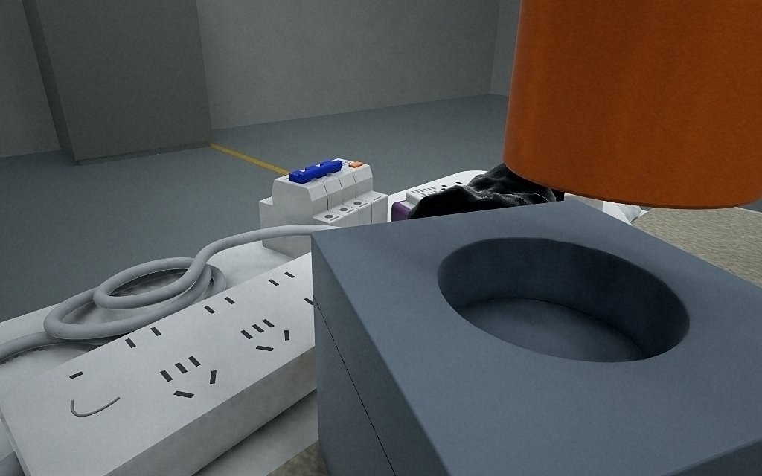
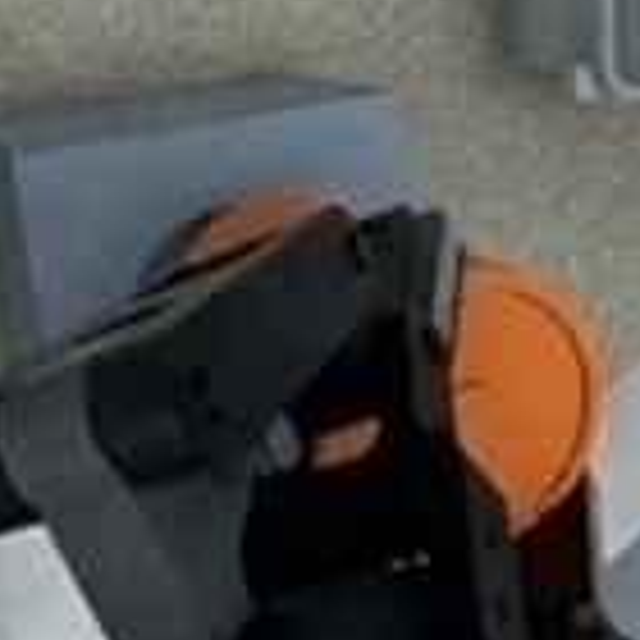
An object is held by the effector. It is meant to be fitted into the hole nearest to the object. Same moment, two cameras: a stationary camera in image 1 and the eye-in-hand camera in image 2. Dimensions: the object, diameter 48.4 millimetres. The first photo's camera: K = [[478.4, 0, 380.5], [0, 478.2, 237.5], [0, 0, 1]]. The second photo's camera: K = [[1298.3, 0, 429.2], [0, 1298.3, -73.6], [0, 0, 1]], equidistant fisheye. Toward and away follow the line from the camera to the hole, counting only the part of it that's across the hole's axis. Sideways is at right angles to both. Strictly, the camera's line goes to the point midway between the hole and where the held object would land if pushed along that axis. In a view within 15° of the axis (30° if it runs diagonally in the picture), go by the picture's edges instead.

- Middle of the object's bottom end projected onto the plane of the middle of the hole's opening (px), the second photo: [243, 276]
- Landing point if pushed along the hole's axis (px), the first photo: [594, 282]
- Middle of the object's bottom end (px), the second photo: [286, 303]
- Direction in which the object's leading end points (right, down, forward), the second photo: [-0.44, 0.04, 0.90]
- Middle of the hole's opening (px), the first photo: [554, 285]
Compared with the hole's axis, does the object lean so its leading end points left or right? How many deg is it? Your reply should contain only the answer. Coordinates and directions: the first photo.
Right, 1°
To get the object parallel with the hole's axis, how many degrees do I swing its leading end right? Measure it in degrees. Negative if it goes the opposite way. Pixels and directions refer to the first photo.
-1
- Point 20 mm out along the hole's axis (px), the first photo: [571, 202]
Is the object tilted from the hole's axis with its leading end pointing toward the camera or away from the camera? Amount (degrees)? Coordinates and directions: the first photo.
Toward, 1°
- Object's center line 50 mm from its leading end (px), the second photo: [387, 368]
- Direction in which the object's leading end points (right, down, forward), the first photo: [-0.02, 0.92, 0.40]
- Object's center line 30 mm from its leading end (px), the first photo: [658, 8]
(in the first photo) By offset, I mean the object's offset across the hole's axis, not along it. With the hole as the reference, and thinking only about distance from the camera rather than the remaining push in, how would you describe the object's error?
Further from the camera than the target
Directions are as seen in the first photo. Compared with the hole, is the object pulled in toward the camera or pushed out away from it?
Pushed out
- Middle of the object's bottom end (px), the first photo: [621, 169]
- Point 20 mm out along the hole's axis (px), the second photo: [273, 341]
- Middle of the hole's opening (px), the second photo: [242, 319]
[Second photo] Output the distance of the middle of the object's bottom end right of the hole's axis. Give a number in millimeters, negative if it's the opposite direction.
0.4
